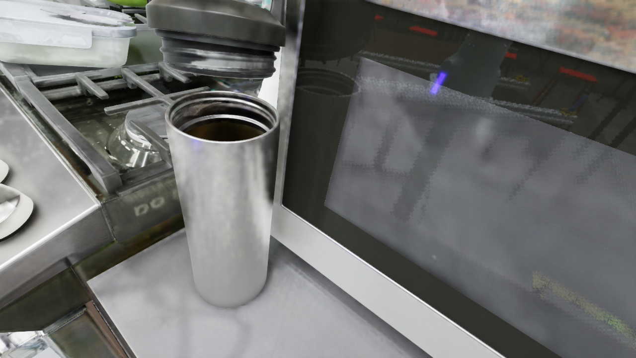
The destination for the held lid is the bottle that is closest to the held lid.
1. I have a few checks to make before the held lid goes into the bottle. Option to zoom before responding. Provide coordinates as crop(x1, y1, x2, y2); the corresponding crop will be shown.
crop(110, 0, 360, 250)
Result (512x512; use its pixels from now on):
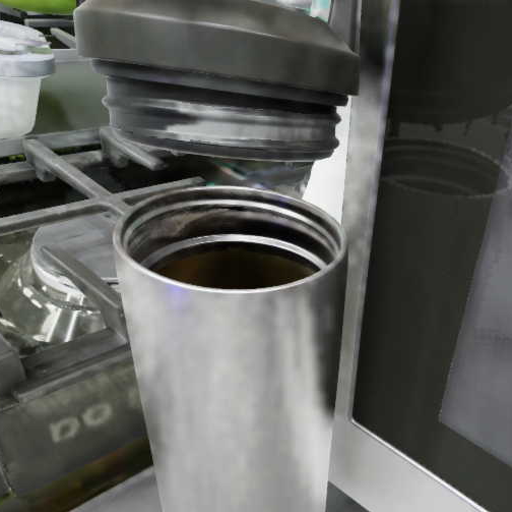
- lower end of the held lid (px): (228, 147)
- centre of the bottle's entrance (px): (235, 231)
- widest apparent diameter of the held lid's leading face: 219 px
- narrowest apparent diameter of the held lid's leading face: 21 px
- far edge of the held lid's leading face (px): (227, 138)
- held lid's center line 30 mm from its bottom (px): (227, 35)
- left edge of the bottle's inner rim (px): (118, 229)
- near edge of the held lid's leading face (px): (230, 159)
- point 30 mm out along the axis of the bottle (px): (231, 141)
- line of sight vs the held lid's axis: 85 deg
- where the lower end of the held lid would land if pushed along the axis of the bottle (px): (233, 231)
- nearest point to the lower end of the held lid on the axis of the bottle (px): (232, 148)
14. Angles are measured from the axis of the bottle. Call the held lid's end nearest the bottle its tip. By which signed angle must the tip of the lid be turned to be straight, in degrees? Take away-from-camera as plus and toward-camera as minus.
+14°
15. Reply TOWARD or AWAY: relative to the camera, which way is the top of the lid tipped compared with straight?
AWAY
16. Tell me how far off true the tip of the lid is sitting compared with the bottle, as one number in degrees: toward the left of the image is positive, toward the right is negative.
2°
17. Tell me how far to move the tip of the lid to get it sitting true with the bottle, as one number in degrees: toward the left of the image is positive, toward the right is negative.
-2°
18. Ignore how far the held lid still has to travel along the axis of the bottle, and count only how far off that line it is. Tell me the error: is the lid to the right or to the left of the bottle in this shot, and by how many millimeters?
To the left, 1 millimeter
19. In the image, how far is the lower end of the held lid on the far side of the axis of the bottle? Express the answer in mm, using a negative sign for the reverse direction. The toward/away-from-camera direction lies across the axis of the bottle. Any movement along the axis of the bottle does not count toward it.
+1
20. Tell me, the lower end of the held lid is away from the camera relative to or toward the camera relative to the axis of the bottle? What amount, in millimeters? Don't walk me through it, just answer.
away, 1 mm
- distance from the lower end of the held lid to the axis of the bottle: 1 mm
